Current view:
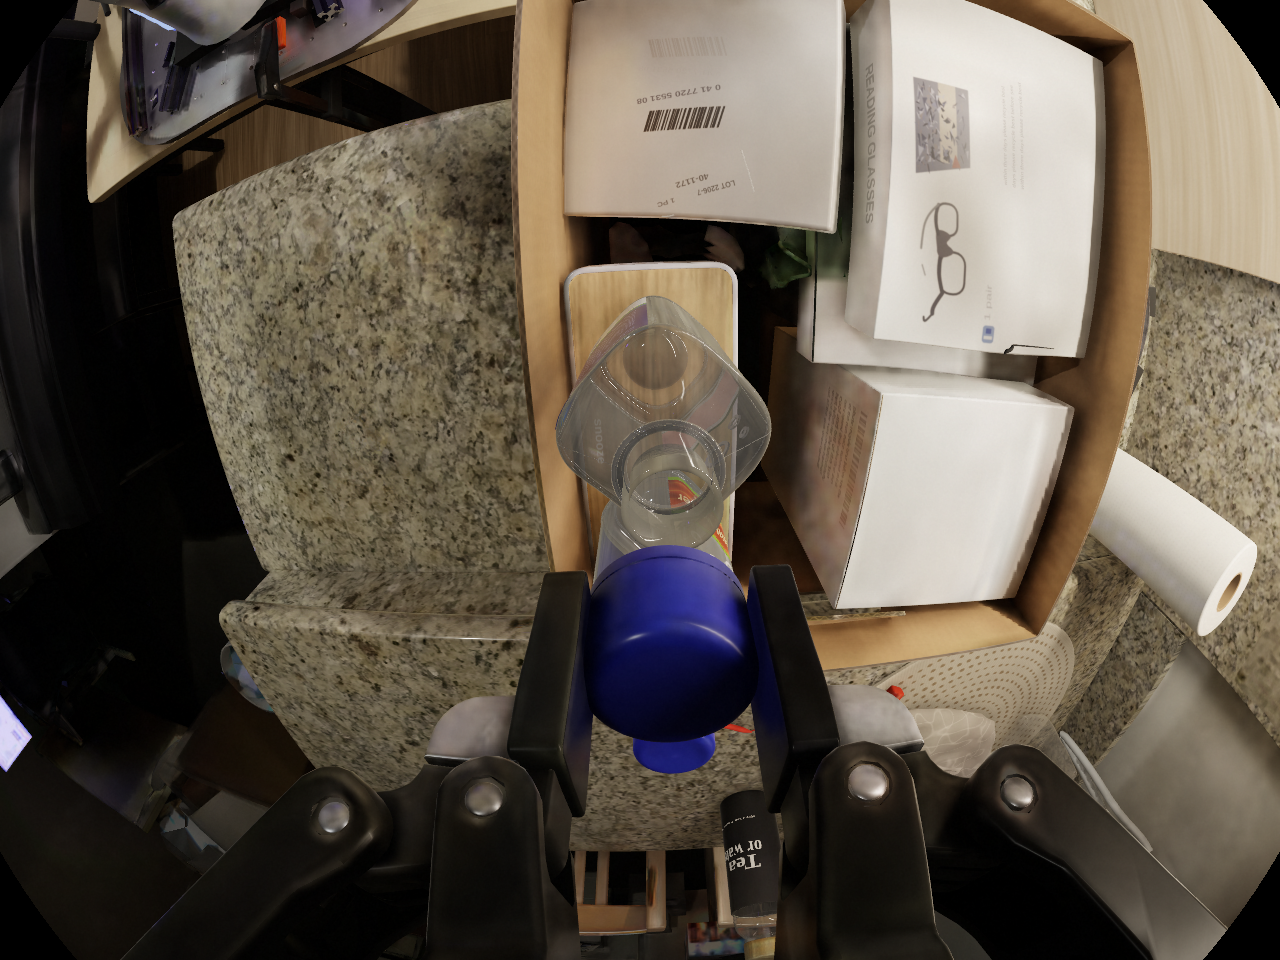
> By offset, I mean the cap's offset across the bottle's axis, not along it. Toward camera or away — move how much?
3.6 mm toward the camera.
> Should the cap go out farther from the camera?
No
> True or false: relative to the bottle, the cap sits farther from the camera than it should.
True
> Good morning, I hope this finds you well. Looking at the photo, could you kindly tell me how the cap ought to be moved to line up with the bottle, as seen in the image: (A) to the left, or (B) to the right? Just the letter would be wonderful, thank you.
B
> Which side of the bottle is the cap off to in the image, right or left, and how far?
Left, 3.1 mm
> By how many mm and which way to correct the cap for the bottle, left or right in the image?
3.1 mm right
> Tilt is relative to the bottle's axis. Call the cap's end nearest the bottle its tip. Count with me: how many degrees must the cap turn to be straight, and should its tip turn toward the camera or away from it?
2 degrees, toward the camera.
